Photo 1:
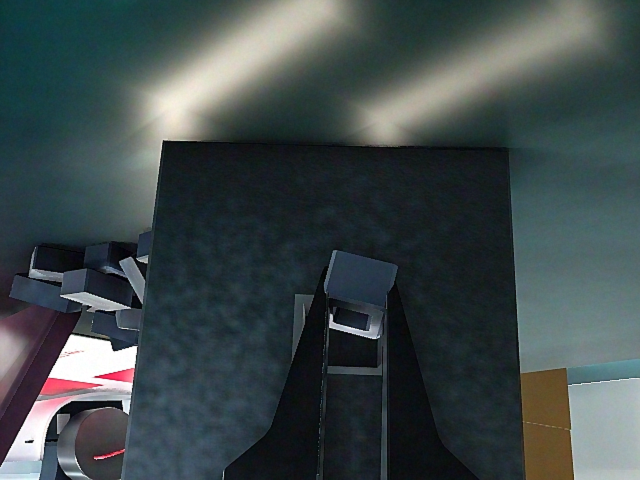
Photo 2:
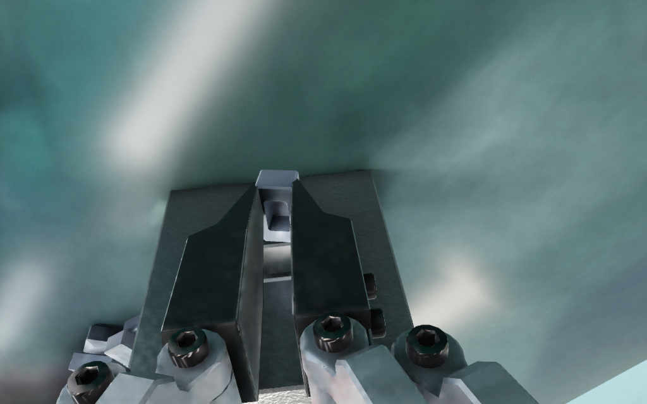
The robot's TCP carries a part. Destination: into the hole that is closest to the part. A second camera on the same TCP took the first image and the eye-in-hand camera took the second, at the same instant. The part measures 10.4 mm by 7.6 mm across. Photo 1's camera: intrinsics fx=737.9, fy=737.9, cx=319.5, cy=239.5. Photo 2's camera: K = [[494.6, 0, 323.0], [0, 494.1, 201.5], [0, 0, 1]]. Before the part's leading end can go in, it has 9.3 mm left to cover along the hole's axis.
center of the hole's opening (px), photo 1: (341, 334)
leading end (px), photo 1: (354, 313)
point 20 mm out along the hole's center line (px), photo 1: (343, 307)
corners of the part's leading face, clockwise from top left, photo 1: (331, 286), (388, 300), (378, 340), (321, 326)
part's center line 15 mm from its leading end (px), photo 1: (358, 288)
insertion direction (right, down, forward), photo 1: [0.01, 0.34, 0.94]
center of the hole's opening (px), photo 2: (280, 261)
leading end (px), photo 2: (284, 233)
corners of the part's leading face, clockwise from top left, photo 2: (269, 223), (304, 225), (299, 243), (263, 242)
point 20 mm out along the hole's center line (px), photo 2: (272, 210)
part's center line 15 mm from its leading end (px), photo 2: (278, 192)
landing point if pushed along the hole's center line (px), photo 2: (287, 256)
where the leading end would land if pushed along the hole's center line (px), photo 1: (353, 325)
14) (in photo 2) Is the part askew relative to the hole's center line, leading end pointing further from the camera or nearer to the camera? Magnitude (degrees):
nearer, 1°
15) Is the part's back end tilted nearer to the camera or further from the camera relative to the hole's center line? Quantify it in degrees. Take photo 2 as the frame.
further, 1°
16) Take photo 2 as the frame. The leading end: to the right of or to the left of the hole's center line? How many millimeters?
right, 2 mm
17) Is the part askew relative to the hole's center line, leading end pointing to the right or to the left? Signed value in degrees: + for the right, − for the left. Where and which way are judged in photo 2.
0
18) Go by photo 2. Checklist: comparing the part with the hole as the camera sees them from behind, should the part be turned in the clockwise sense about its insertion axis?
No
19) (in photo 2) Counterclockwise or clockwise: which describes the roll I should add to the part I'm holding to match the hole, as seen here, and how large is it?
Counterclockwise, 12°.
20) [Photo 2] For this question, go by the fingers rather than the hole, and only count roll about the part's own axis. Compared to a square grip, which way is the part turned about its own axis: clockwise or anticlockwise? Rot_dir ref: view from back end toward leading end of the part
clockwise
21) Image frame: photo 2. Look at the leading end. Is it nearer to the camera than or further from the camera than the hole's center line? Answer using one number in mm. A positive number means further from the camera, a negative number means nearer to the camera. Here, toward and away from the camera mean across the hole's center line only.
2
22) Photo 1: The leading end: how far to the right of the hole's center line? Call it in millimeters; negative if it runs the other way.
2
